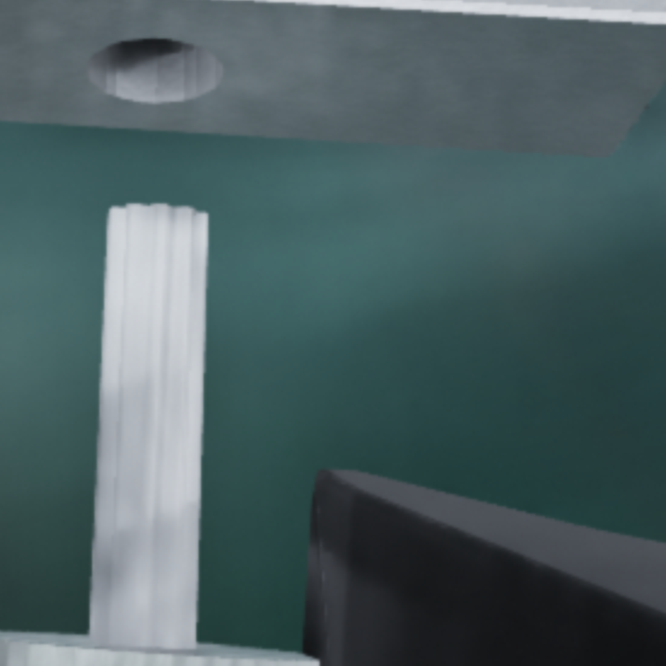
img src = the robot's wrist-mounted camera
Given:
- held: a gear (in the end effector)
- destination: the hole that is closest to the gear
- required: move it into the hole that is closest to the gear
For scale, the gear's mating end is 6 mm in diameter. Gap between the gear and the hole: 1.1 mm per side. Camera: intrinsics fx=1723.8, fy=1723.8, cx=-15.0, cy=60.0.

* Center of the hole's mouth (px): (154, 71)
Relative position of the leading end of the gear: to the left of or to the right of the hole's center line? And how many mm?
0 mm
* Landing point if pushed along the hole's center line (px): (160, 106)
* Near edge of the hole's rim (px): (155, 38)
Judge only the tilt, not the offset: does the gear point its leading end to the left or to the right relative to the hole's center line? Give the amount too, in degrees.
1 degree right
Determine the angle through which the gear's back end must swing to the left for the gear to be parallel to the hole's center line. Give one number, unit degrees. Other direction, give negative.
-1
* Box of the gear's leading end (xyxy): [108, 203, 207, 223]
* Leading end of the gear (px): (157, 214)
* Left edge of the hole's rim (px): (85, 70)
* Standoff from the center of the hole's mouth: 7 mm
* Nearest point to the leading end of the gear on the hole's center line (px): (151, 182)
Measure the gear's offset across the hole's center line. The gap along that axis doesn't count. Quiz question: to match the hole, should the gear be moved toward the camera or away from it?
Toward it
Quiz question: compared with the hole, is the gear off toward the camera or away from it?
Away from it
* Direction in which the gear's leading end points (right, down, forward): [0.06, -0.96, 0.28]
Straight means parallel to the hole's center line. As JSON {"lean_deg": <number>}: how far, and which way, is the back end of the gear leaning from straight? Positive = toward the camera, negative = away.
{"lean_deg": -12}
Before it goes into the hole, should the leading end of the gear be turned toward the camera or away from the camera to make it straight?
away
